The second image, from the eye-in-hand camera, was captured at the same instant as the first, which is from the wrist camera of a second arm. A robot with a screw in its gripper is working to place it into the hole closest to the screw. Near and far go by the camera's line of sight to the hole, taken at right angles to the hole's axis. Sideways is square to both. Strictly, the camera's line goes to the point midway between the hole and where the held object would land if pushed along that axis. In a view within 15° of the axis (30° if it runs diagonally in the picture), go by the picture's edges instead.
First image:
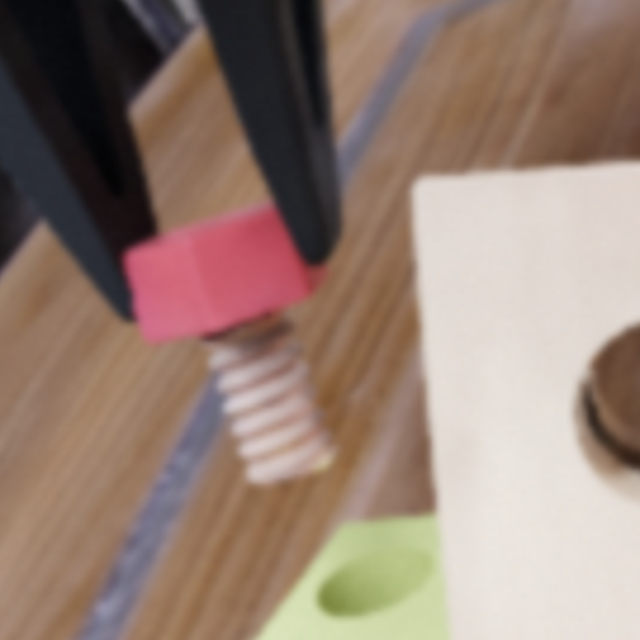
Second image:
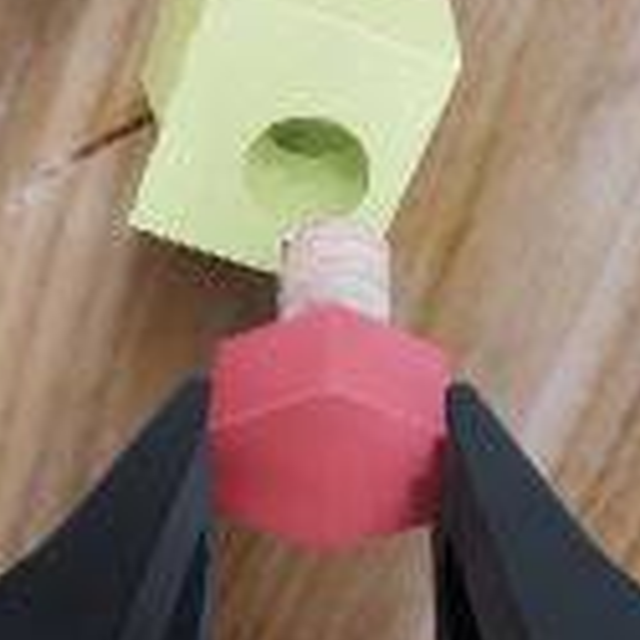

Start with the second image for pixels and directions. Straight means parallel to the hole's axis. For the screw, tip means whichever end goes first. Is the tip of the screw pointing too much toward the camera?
Yes
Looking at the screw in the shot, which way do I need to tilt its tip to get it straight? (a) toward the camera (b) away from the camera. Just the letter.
b
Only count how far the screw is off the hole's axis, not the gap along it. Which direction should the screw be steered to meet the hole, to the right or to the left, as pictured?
It should be steered to the left.
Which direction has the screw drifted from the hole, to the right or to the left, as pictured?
It has drifted to the right.
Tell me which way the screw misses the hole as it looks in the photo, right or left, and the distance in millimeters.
Right, 4 millimeters
